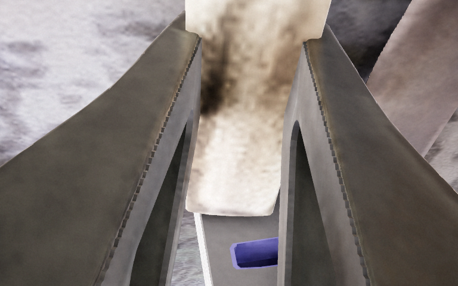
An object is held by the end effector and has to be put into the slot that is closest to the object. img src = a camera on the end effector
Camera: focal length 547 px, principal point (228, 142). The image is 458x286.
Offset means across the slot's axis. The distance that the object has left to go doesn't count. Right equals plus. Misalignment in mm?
-15.4 mm

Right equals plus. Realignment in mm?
15.4 mm

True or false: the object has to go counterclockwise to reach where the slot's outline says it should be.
True.

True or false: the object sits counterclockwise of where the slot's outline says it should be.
False.

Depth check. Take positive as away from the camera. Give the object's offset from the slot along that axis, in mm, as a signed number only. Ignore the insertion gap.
+6.1

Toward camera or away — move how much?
6.1 mm toward the camera.

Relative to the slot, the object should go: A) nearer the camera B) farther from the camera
A

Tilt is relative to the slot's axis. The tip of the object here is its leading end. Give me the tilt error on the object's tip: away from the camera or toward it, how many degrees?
Toward the camera, 3°

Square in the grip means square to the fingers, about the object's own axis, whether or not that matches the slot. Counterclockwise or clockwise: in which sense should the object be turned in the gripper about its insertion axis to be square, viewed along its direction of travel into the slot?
Clockwise

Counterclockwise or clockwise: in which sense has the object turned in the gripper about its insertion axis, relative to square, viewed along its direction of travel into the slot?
Counterclockwise

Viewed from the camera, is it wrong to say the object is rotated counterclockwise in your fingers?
No
